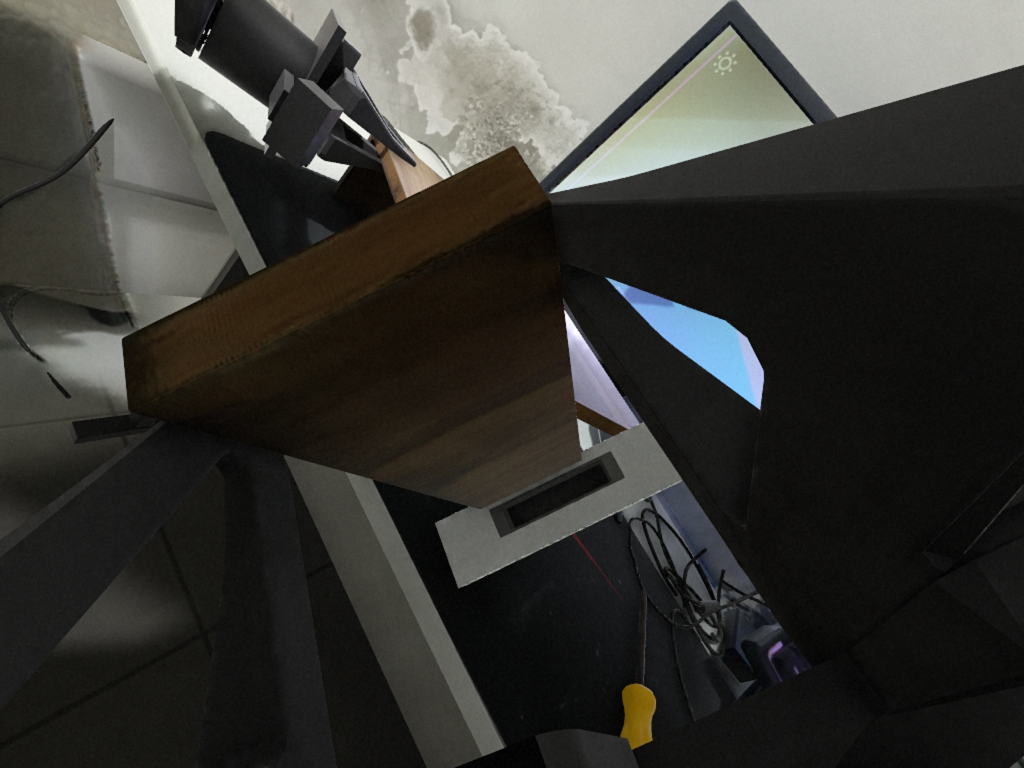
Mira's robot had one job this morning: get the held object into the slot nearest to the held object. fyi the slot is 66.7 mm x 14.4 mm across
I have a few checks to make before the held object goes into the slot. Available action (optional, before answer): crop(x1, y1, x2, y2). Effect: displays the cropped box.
crop(350, 300, 730, 680)
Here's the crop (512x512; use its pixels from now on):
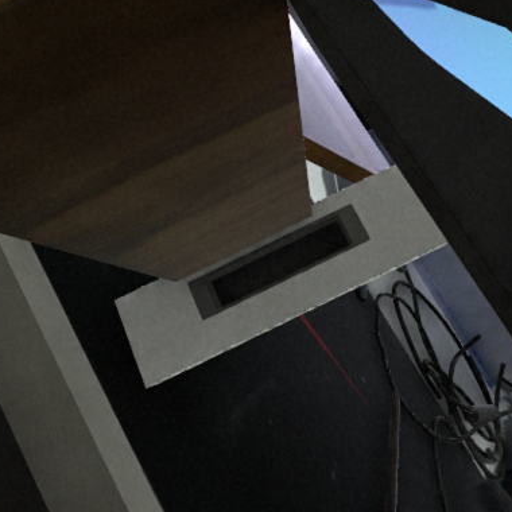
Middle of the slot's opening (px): (277, 261)
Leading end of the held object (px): (237, 235)
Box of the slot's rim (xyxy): [203, 213, 353, 309]
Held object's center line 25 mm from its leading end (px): (229, 226)
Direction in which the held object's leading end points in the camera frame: [0.17, 0.33, 0.93]
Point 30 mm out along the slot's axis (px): (272, 254)
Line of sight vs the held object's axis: 11°

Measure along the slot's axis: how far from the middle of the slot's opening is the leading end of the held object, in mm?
Can't tell exactly when looking along the axis: about 3 to 31 mm. A side view would settle it.
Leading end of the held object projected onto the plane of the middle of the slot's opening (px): (241, 239)

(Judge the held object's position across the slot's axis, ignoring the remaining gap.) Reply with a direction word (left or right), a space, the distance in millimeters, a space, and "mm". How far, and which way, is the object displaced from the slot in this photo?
left 15.9 mm

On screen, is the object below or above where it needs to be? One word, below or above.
above

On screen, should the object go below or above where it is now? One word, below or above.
below

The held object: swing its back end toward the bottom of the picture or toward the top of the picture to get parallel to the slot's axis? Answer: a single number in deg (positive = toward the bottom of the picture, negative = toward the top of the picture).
1

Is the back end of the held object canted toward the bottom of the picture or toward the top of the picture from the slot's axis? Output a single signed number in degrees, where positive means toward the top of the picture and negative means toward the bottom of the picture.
1

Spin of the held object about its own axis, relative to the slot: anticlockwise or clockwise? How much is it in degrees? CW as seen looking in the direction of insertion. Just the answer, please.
0°
